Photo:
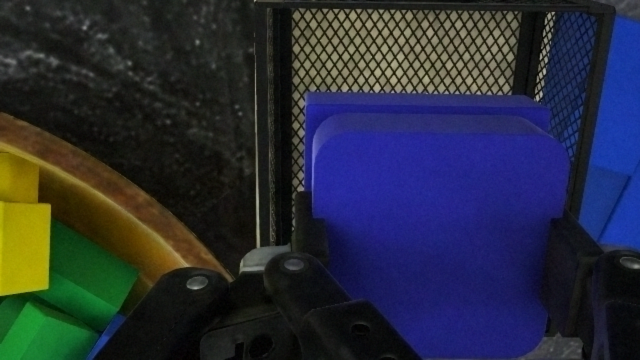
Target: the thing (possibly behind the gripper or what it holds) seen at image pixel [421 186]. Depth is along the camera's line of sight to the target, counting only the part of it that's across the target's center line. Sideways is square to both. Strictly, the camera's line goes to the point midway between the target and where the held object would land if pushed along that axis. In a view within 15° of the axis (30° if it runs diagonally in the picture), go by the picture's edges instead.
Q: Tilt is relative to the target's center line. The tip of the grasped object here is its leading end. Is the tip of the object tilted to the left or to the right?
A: The tip is tilted to the left.

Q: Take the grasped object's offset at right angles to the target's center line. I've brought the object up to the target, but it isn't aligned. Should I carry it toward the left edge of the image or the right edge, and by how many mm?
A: The right edge, 4.5 mm

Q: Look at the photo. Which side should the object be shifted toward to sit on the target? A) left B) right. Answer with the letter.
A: B

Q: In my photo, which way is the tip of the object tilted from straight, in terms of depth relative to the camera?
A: Away from the camera

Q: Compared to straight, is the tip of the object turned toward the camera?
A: No
